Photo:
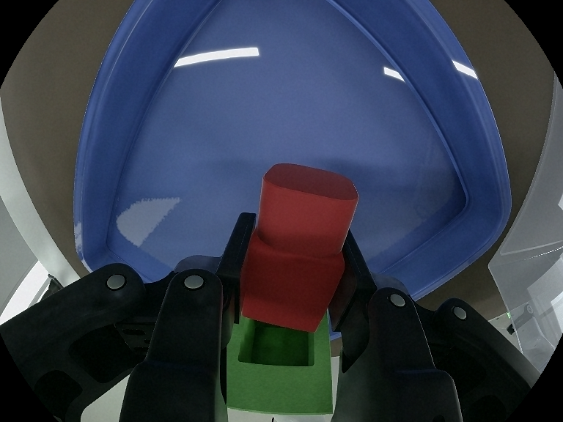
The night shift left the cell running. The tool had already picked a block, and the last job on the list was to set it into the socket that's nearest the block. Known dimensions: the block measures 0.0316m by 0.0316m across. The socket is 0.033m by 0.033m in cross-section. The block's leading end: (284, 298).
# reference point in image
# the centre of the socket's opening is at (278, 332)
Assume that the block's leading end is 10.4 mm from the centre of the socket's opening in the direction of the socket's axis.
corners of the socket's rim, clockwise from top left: (248, 301), (312, 304), (314, 366), (237, 361)
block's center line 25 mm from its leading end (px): (294, 257)
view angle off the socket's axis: 23 degrees
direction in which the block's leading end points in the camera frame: [-0.15, 0.88, 0.45]
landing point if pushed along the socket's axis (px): (284, 309)
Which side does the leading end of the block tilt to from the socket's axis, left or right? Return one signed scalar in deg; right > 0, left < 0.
-10
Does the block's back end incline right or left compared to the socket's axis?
right
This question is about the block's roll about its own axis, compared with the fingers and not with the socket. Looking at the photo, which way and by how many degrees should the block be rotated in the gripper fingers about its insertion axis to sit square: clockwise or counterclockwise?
counterclockwise, 7°
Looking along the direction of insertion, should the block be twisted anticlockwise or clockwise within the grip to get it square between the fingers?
anticlockwise
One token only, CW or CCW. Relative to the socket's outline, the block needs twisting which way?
CCW
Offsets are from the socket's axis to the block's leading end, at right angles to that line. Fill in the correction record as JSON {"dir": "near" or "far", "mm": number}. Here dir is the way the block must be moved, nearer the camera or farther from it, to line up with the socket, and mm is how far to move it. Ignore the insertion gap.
{"dir": "near", "mm": 12.8}
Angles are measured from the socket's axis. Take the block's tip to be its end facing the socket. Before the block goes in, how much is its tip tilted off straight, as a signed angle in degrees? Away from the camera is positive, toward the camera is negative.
-7°
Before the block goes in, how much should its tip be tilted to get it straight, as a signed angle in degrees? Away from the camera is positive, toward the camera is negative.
+7°
